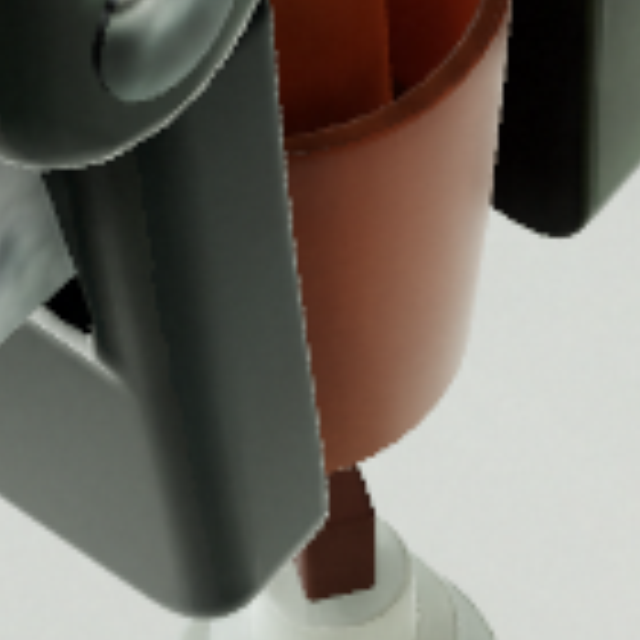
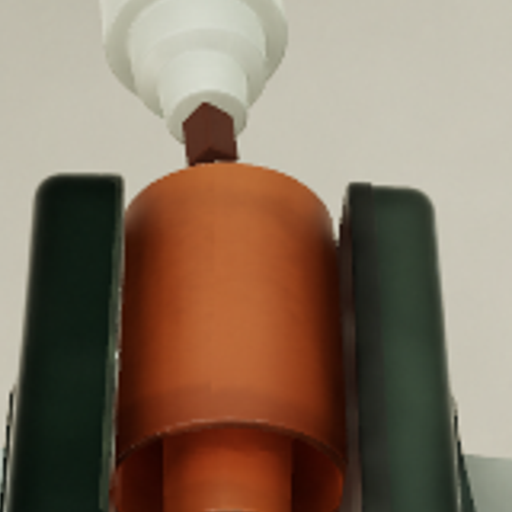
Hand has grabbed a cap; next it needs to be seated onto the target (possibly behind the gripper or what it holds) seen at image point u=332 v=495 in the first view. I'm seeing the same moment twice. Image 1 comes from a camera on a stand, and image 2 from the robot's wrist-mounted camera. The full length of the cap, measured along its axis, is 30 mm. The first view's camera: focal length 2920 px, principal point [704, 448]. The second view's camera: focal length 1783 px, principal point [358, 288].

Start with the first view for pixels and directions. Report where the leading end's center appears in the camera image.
[269, 306]

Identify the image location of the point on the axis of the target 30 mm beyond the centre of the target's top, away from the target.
[322, 56]

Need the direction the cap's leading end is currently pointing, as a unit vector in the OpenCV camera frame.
[-0.10, 0.48, 0.87]

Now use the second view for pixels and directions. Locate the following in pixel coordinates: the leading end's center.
[227, 231]

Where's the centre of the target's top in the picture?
[213, 165]

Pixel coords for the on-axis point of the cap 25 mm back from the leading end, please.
[227, 483]

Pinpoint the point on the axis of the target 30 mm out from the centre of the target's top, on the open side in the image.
[248, 425]

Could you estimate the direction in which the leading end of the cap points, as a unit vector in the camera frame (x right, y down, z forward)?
[-0.05, -0.79, 0.61]

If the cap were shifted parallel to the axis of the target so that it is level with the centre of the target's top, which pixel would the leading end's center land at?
[214, 137]

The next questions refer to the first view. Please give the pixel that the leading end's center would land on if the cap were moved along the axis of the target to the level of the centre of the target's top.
[276, 459]

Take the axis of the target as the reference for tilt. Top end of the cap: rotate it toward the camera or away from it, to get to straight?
Away

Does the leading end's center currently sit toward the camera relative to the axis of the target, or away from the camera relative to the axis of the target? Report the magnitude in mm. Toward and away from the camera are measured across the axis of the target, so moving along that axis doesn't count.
Away, 2 mm

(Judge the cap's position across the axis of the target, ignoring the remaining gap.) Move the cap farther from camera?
No
